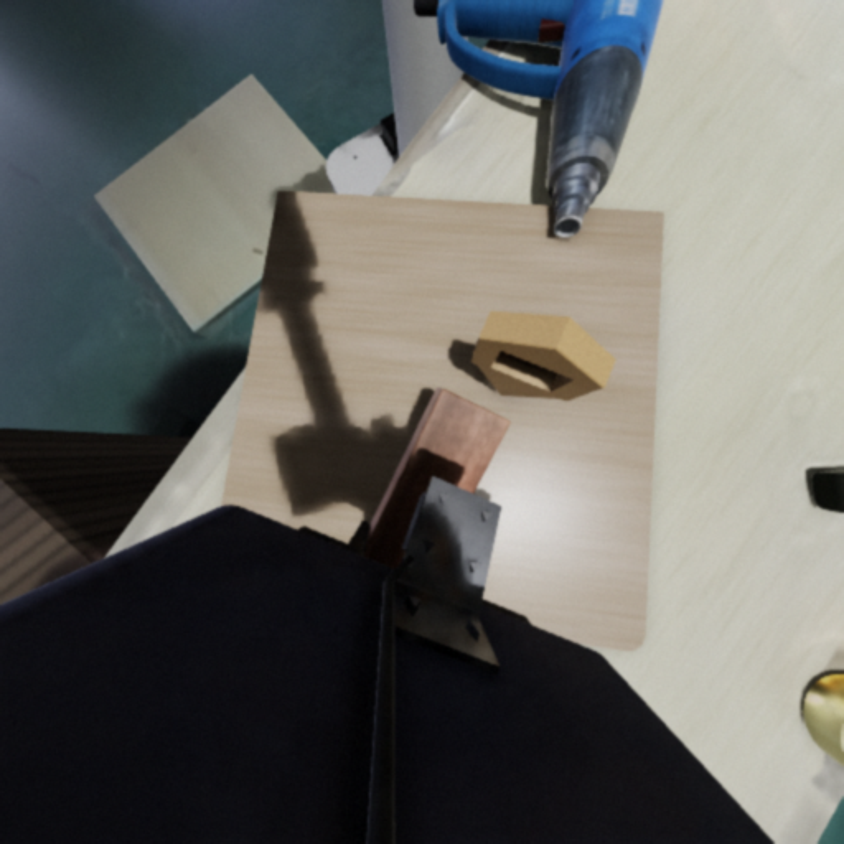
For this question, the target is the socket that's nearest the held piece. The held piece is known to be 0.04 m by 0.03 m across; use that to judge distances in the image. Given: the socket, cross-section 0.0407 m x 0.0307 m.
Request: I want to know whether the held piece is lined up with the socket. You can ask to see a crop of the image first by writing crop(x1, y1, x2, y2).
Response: crop(270, 220, 790, 740)
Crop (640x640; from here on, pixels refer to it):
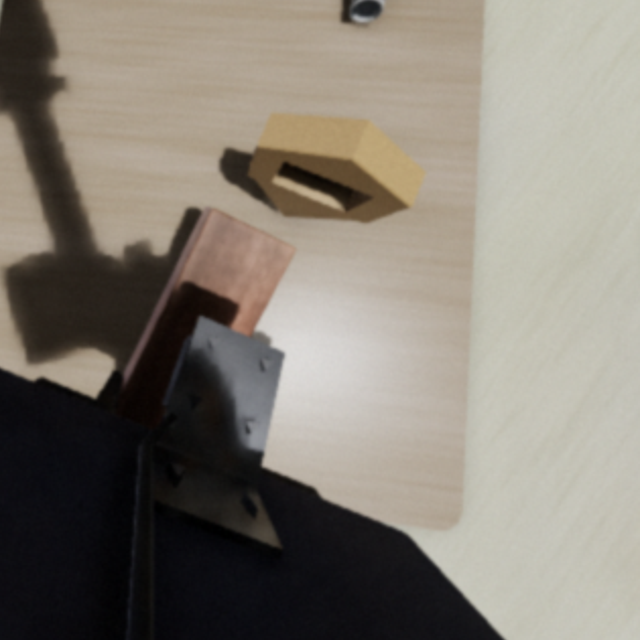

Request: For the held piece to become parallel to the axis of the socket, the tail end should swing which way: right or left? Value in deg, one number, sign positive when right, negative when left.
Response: 3.9

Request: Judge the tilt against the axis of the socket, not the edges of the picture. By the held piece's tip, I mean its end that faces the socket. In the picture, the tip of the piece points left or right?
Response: right

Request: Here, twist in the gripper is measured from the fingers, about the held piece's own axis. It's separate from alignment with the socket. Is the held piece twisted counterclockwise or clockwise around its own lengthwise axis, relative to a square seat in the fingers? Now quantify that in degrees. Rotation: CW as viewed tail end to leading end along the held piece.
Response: Clockwise, 1.6°

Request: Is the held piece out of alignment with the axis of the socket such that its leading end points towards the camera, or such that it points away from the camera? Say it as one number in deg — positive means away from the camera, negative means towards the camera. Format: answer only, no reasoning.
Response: -9.9

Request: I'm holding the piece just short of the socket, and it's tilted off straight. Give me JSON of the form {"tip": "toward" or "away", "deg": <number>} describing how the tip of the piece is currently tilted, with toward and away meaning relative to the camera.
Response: {"tip": "toward", "deg": 9.9}

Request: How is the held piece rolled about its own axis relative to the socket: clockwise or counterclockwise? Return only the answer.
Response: Clockwise

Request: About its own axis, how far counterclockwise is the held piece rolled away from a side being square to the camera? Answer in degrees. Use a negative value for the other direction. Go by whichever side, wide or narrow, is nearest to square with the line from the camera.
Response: -13.8

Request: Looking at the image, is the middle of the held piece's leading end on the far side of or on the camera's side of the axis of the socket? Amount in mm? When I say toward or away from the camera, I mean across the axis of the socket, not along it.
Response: Can't tell exactly from this view: probably between 18 mm to the camera's side and 7 mm to the camera's side. A closer look or another angle would help.

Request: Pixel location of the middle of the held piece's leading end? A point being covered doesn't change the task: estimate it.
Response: [247, 225]

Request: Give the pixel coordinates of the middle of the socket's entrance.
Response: [317, 189]

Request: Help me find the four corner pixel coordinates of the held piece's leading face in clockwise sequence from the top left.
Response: [205, 205], [212, 207], [298, 248], [275, 239]

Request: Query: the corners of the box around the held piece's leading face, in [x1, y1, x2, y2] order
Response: [205, 205, 298, 248]

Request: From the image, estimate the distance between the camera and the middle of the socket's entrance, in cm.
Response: 17.5 cm

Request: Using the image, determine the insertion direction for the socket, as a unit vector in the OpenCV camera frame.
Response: [0.41, -0.91, 0.06]

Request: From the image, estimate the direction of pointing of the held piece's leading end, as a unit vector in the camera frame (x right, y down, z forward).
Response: [0.43, -0.89, -0.12]

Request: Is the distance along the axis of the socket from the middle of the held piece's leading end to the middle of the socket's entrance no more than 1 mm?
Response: No

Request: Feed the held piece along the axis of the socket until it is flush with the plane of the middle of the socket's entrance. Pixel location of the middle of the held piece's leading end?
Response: [273, 166]

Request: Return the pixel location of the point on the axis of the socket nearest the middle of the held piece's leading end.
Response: [292, 246]

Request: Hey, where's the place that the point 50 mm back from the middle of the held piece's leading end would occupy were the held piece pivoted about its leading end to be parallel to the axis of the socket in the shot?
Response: [203, 326]
